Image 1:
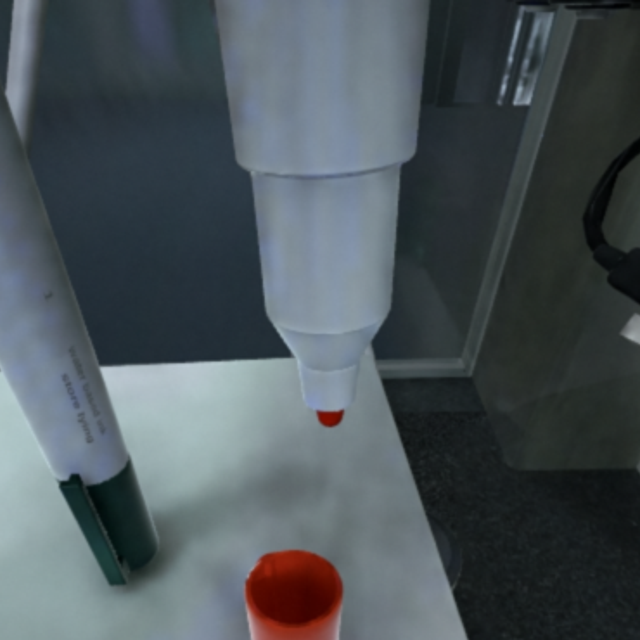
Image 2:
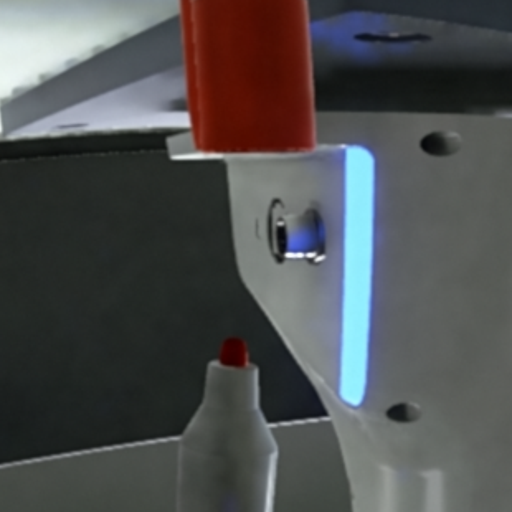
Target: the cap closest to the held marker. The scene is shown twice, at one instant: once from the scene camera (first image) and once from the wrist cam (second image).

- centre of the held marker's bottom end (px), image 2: (234, 337)
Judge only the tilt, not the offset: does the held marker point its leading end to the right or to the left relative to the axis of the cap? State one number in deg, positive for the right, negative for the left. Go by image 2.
5.9
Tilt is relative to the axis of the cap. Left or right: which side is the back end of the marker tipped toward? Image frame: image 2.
Left
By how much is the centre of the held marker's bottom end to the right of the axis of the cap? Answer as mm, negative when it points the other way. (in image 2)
-5.0
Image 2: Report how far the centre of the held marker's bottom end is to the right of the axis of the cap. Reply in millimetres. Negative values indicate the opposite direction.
-5.0
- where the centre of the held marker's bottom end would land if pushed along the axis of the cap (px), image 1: (323, 545)
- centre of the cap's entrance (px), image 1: (293, 587)
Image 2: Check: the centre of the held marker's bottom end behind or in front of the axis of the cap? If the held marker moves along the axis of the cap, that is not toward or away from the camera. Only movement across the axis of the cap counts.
in front
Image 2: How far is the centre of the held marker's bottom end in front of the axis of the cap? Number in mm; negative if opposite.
9.2
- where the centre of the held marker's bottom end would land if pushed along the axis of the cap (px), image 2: (222, 149)
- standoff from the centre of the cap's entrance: 27.2 mm
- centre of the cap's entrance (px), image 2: (257, 150)
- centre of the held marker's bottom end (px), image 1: (330, 424)
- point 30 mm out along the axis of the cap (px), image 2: (269, 345)
